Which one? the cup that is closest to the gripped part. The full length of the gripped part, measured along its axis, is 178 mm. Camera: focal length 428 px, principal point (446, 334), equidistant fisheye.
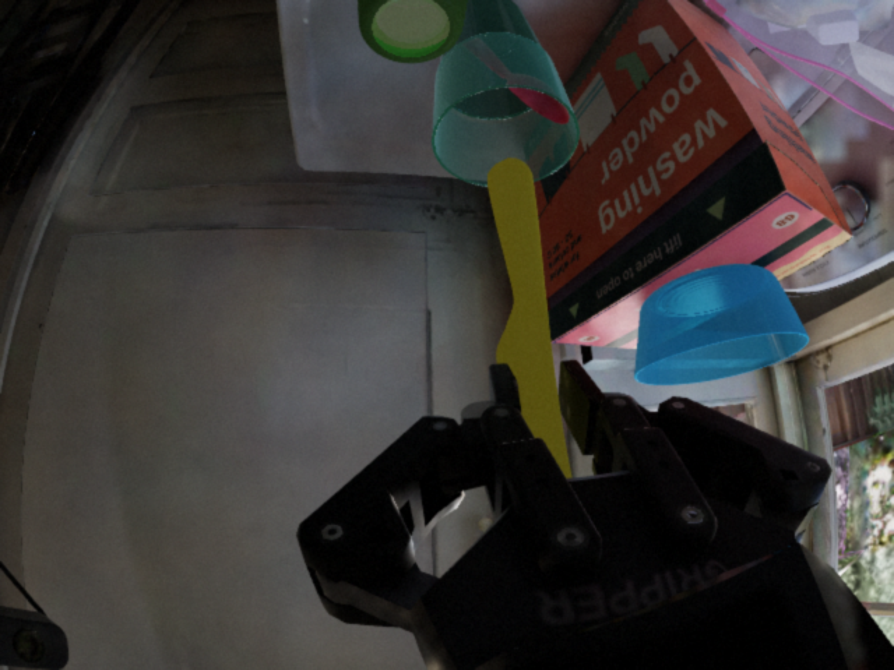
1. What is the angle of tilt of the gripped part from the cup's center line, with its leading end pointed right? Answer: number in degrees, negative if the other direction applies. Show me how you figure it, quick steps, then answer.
Leading end at (509, 159)
50 mm back along its center line: (519, 226)
If it were straight, that would be at (520, 231)
The difference has a component of 0.0 px right
At about 1.99 px/mm, that's 0.0 / 1.99 = 0.0 mm
Its rear end leans asin(0.0 / 50) = 0° that way
So: 0
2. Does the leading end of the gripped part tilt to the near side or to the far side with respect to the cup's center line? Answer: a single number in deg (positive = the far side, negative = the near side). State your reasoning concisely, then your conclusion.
Leading end at (509, 159)
50 mm back along its center line: (519, 226)
If it were straight, that would be at (520, 231)
The difference has a component of 4.2 px to the near side
At about 1.08 px/mm, that's 4.2 / 1.08 = 3.9 mm
Its rear end leans asin(3.9 / 50) = 4° that way, so its leading end points to the far side
So: 4
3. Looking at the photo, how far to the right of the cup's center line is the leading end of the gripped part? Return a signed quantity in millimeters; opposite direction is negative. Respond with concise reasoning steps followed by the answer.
Leading end at (509, 159), cup at (506, 141)
Gap along the axis ≈ 14.3 mm
Pushed straight in, it lands at (506, 141)
Its miss has a component of 0.2 px right
Scale that way ≈ 1.71 px/mm
Offset = 0.2 / 1.71 = 0.1 mm
So: 0.1
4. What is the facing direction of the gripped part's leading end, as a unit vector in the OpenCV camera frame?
[-0.02, -0.91, 0.41]
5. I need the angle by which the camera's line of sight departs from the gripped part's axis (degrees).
43°
